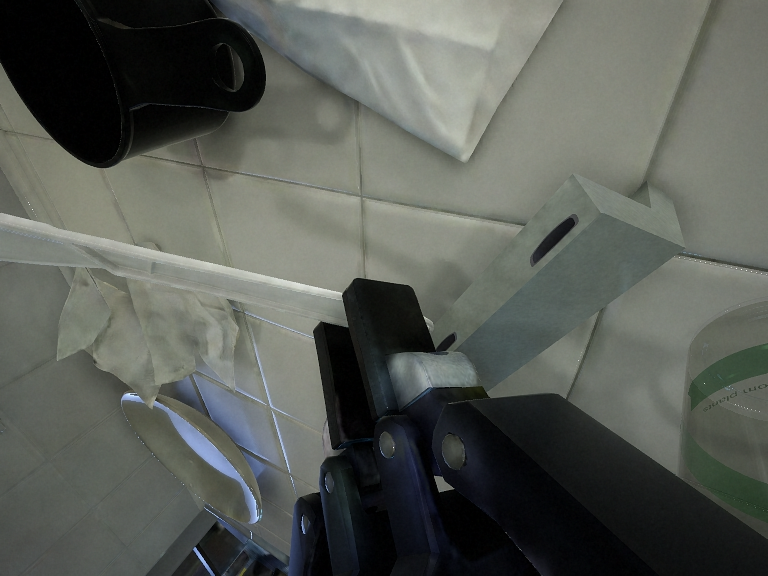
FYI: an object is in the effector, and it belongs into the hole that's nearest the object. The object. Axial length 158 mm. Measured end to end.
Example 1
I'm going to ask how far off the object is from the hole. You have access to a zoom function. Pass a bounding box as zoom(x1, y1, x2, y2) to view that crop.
zoom(260, 180, 530, 450)
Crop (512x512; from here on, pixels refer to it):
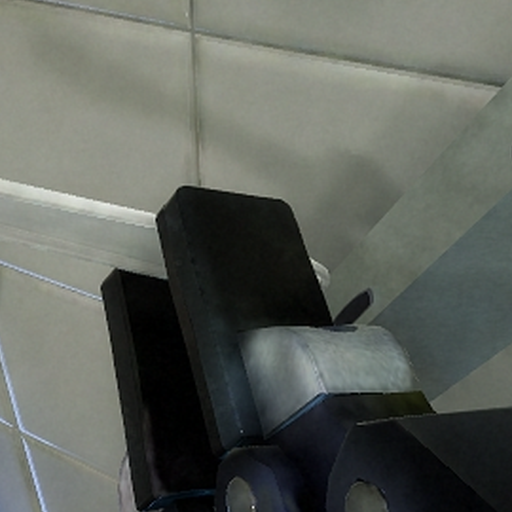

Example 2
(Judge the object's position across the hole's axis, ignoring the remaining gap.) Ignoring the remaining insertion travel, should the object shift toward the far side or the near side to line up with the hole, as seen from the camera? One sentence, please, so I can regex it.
It should shift toward the far side.

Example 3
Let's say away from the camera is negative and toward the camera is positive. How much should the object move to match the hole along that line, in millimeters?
-5.4 mm

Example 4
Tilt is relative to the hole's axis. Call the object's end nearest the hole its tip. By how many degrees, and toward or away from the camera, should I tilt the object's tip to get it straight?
7 degrees, toward the camera.

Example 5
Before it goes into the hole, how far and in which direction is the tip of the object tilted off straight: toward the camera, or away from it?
7° away from the camera
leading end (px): (326, 283)
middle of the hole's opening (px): (347, 316)
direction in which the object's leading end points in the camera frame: [0.85, 0.23, 0.48]
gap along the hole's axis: 8.8 mm
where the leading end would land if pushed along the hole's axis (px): (368, 292)
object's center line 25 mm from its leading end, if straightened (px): (194, 255)
